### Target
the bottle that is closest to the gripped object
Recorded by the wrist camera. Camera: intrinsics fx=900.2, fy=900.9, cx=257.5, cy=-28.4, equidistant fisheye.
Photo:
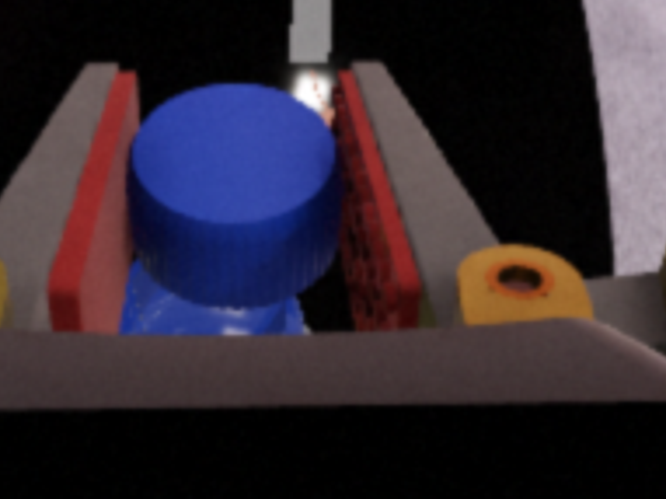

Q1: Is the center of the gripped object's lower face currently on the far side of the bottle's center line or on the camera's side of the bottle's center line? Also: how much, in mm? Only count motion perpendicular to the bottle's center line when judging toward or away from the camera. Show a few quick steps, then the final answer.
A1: Lower end at (235, 226), bottle at (203, 289)
Gap along the axis ≈ 10.2 mm
Pushed straight on, it lands at (237, 259)
Its miss has a component of 26.6 px away from the camera
Scale that way ≈ 5.74 px/mm
Offset = 26.6 / 5.74 = 4.6 mm
Final answer: Far side, 4.6 mm
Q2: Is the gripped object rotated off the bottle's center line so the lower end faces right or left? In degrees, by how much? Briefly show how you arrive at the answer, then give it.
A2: Lower end at (235, 226)
10 mm back along its center line: (234, 179)
If it were straight, that would be at (233, 190)
The difference has a component of 1.8 px right
At about 7.31 px/mm, that's 1.8 / 7.31 = 0.2 mm
Its back end leans asin(0.2 / 10) = 1° that way, so its lower end points left
Final answer: Left, 1°
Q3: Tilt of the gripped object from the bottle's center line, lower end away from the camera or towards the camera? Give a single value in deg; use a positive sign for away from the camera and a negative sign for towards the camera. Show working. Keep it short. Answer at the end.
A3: If it were straight, the gripped object would be seen about 30° from end-on
It's seen about 41° from end-on
Its back end leans 41 - 30 = 11° away from the camera, so its lower end points towards the camera
Final answer: -11
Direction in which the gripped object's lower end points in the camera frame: [0.00, 0.84, 0.54]
